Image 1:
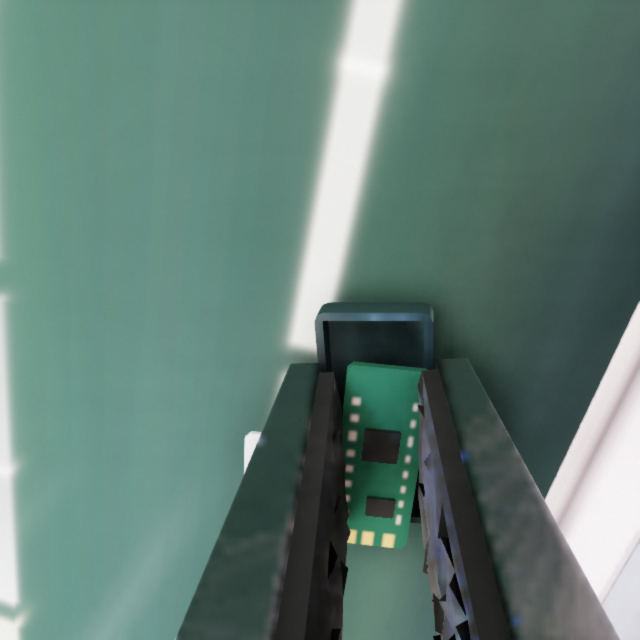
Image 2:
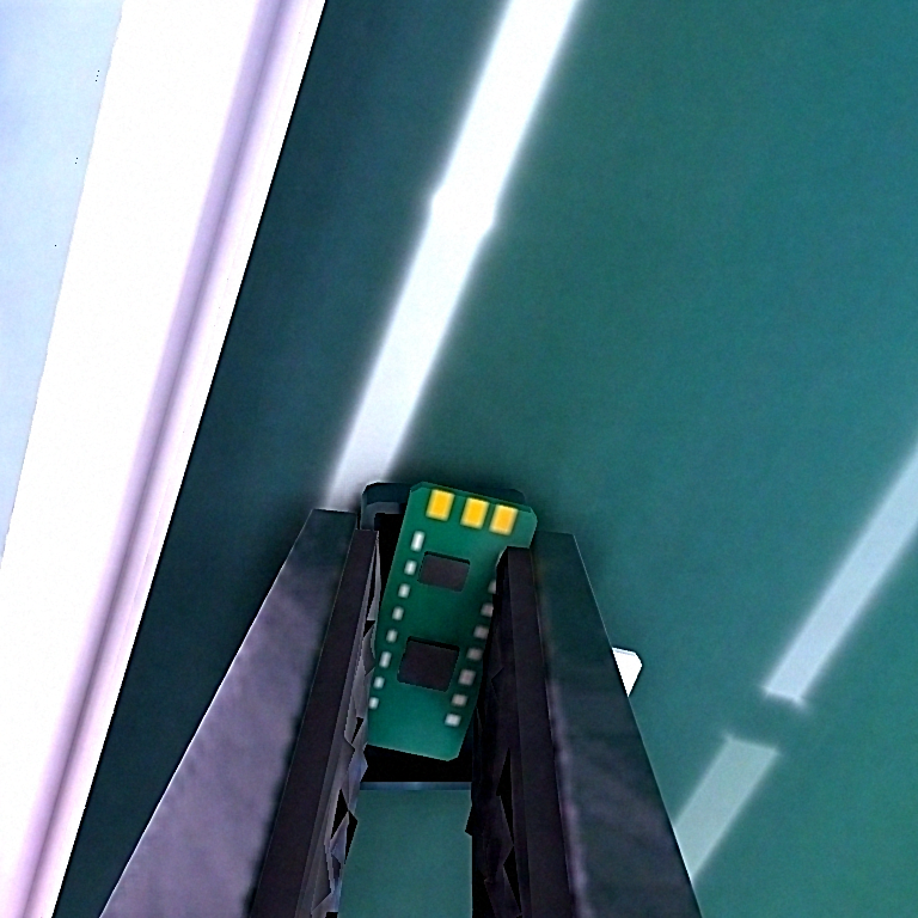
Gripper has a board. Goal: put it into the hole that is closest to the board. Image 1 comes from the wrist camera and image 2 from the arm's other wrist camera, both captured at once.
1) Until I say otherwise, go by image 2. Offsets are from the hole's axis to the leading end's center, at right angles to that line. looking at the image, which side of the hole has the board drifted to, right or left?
right

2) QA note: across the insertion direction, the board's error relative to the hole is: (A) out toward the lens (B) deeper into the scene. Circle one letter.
A

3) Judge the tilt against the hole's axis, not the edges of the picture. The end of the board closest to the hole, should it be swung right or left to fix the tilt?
It should be swung left.

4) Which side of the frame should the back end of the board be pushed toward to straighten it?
Right

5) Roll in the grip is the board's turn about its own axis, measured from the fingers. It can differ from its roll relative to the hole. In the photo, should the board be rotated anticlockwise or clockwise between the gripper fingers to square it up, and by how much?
It should be rotated 8° anticlockwise between the fingers.

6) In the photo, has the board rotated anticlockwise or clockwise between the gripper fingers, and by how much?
It has rotated 8° clockwise between the fingers.

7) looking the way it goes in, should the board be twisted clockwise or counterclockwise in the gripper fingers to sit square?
counterclockwise
